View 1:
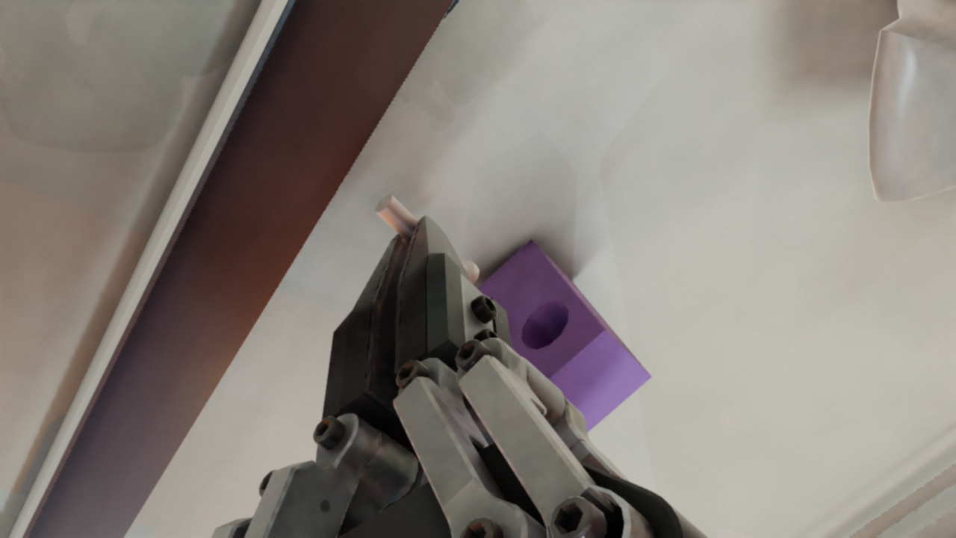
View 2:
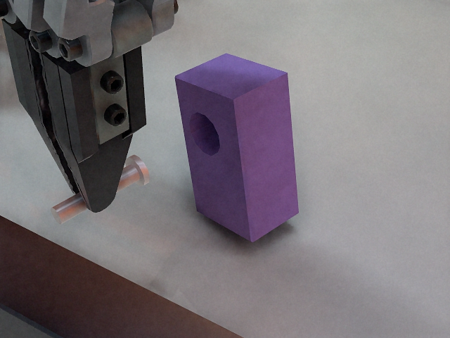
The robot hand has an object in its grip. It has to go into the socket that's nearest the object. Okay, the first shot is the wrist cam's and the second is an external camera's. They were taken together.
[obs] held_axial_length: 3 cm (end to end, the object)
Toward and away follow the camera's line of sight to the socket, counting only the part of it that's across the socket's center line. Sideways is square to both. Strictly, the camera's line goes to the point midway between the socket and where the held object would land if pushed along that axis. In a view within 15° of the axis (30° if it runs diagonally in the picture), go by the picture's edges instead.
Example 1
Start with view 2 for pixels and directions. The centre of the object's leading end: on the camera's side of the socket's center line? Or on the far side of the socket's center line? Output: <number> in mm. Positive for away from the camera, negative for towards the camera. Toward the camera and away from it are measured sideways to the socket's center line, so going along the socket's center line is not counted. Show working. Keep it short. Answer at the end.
View 2: leading end at (140, 169), socket at (204, 134)
View 1: leading end at (464, 280), socket at (544, 324)
Let g be the gap along the axis, d the offset away from view 2's camera, and s the offset downward in view 2
s ≈ 0.5 mm
In view 2 it looks 22.5 mm out along the axis: 0.85 g + 0.52 d = 22.5
In view 1 it looks 6.0 mm across the axis (down is positive): -0.9 d + 0.44 s = 6.0
Solving: g = 30.4 mm, d = -6.4 mm
Answer: -6.4
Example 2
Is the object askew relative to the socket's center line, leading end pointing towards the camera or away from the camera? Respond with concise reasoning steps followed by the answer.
Leading end at (140, 169)
30 mm back along its center line: (56, 216)
If it were straight, that would be at (55, 212)
The difference has a component of 1.2 px away from the camera
At about 1.14 px/mm, that's 1.2 / 1.14 = 1.1 mm
Its rear end leans asin(1.1 / 30) = 2° that way, so its leading end points towards the camera
Answer: Towards
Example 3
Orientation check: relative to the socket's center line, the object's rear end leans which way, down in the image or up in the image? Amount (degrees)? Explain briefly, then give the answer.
Leading end at (140, 169)
30 mm back along its center line: (56, 216)
If it were straight, that would be at (55, 212)
The difference has a component of 3.5 px down in the image
At about 3.5 px/mm, that's 3.5 / 3.5 = 1.0 mm
Its rear end leans asin(1.0 / 30) = 2° that way, so its leading end points up in the image
Answer: Down, 2°
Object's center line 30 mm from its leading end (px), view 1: (383, 203)
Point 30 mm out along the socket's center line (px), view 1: (477, 260)
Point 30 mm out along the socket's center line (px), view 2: (132, 171)
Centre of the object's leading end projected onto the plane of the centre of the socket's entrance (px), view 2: (214, 130)
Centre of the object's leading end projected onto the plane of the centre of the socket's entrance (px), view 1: (533, 344)
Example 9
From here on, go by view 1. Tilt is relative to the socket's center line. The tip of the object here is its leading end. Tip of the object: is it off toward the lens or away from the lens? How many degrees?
Toward the lens, 3°
